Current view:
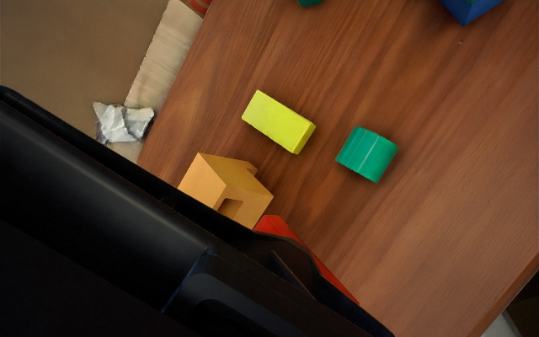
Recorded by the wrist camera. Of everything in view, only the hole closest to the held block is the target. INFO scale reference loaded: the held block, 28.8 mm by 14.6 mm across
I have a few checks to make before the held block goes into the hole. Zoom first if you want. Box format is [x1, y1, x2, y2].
[160, 110, 320, 270]
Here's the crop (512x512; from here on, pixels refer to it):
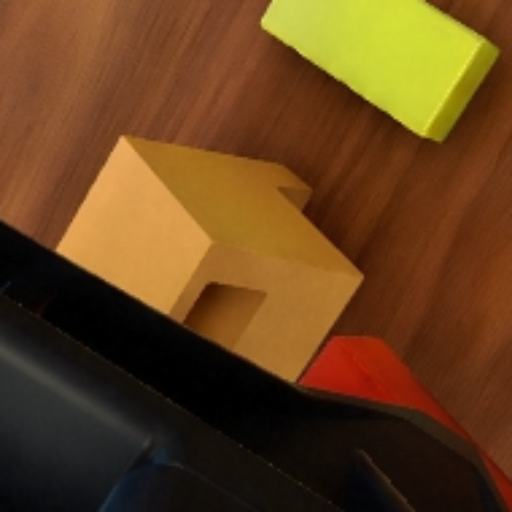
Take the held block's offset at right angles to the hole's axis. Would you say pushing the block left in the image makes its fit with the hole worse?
No
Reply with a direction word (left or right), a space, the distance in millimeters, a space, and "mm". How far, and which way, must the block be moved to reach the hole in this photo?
left 11.2 mm
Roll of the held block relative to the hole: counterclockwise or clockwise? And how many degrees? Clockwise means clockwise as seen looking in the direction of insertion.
counterclockwise, 1°
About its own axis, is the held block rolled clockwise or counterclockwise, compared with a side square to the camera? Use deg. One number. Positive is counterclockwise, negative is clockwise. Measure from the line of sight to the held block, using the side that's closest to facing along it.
+29
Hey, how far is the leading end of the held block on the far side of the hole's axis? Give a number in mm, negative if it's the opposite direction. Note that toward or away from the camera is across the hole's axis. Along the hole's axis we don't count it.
-8.6
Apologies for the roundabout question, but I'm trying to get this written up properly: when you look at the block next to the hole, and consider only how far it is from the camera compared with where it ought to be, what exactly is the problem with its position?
It's too close to the camera
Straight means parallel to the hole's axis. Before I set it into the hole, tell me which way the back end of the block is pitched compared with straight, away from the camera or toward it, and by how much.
Away from the camera by 6°
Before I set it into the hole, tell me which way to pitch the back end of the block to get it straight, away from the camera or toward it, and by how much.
Toward the camera by 6°
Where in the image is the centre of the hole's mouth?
(200, 348)
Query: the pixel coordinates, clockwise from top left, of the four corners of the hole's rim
(208, 280), (269, 292), (194, 409), (129, 407)
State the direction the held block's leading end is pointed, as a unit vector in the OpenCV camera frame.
[-0.60, -0.58, 0.55]
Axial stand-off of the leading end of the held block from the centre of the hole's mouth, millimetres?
30.3 mm
